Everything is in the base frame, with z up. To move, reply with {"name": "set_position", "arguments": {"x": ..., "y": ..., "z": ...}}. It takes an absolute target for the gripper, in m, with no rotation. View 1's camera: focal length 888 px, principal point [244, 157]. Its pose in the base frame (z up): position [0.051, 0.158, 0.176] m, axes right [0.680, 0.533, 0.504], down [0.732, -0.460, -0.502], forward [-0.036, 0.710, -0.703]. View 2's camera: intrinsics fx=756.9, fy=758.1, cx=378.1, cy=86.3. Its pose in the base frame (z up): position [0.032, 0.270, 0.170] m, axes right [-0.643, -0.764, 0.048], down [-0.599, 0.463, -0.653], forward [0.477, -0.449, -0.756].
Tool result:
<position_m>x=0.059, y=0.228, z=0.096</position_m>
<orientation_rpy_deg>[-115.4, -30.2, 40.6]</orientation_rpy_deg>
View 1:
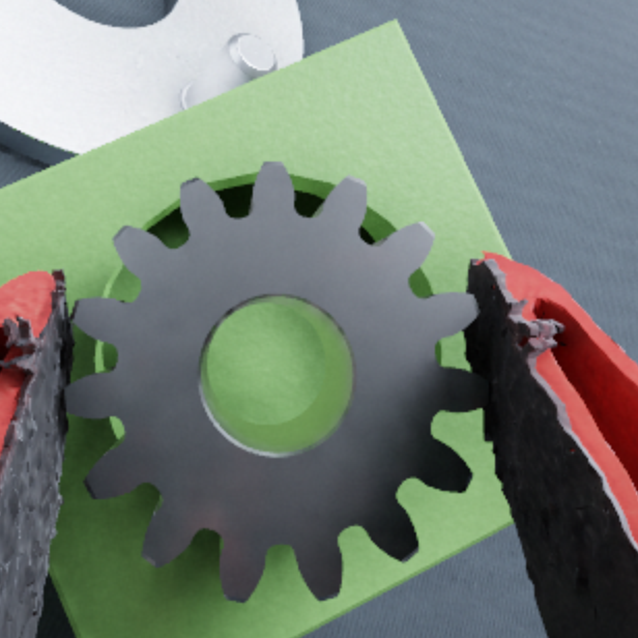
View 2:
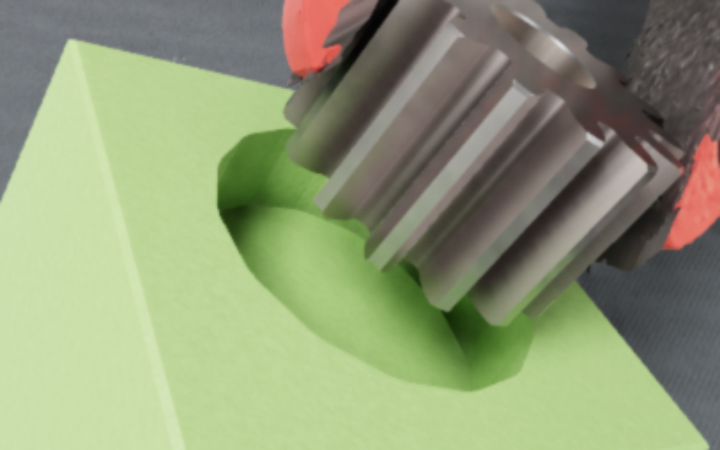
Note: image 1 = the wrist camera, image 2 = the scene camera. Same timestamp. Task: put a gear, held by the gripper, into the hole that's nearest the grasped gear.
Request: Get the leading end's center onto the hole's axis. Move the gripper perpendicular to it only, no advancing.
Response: {"name": "set_position", "arguments": {"x": 0.059, "y": 0.230, "z": 0.097}}
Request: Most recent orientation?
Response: [-115.4, -30.2, 40.6]
